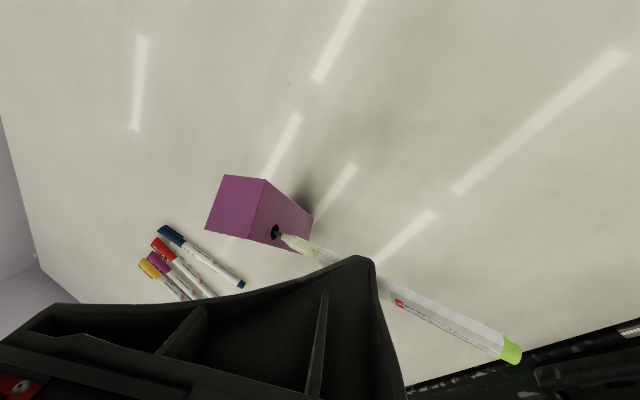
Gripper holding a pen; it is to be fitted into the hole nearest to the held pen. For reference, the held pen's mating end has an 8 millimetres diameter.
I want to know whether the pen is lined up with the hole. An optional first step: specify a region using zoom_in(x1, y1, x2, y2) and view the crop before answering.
zoom_in(240, 170, 340, 270)
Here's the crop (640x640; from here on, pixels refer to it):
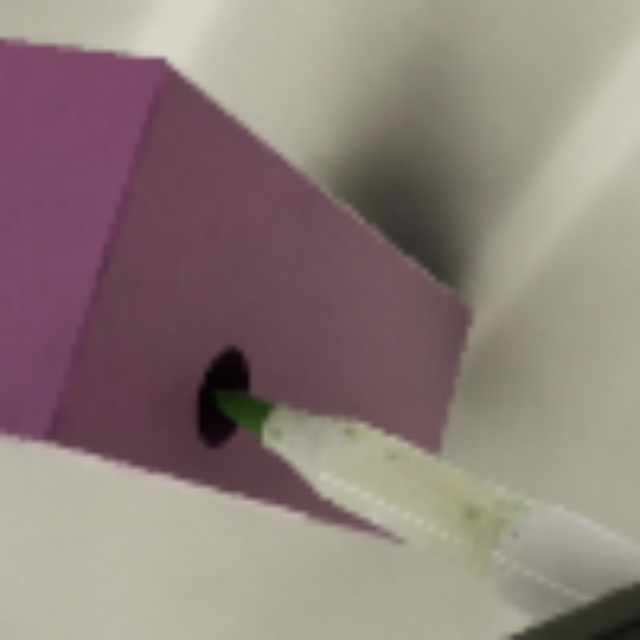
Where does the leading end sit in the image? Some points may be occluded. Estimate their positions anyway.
(217, 395)
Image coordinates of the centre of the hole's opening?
(223, 397)
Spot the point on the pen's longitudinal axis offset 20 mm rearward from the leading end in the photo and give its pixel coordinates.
(380, 478)
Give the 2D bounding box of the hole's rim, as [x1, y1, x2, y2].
[196, 347, 249, 447]
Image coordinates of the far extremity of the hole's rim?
(246, 402)
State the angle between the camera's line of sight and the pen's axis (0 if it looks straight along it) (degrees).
63
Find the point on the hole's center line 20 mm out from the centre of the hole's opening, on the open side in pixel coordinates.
(398, 433)
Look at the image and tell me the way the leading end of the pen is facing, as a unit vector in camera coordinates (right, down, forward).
[-0.87, -0.36, 0.35]
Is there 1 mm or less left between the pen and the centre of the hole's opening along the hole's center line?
Yes
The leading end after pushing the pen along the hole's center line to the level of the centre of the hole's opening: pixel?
(212, 394)
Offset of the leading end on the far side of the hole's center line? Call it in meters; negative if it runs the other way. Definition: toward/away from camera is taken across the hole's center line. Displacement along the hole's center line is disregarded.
-0.0024
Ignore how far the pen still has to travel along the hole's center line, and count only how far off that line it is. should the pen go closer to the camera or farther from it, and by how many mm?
farther from the camera, 2.4 mm
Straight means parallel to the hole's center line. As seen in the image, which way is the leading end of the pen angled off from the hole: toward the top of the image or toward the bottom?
top
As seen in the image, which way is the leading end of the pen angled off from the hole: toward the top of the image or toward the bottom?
top
